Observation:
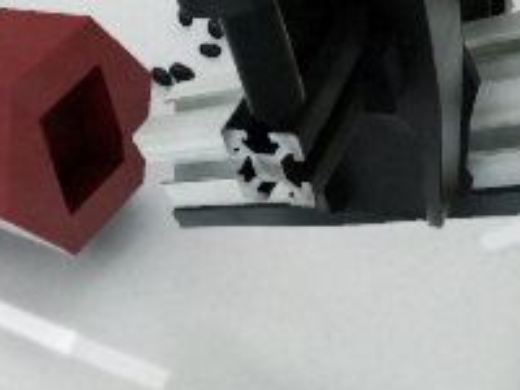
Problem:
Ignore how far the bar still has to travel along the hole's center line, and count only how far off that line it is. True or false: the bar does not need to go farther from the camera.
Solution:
True

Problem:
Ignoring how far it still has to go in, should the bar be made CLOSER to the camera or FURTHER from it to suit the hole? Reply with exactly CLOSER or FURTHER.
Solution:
CLOSER

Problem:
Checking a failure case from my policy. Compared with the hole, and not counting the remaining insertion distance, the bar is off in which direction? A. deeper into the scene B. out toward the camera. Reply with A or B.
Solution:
A

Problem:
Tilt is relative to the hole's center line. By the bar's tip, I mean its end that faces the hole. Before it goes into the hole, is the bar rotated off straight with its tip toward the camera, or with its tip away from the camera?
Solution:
It's rotated with its tip away from the camera.

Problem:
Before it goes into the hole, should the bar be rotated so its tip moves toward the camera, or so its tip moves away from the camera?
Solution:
It should be rotated so its tip moves toward the camera.

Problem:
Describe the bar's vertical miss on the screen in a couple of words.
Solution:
Too far up

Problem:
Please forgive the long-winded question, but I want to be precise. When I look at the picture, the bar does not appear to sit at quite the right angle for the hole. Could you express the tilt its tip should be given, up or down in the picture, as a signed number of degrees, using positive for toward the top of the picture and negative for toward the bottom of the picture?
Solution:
+14°

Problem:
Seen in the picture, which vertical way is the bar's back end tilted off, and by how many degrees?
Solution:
Up, 14°

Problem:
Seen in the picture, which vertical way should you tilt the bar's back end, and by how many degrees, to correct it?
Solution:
Down, 14°
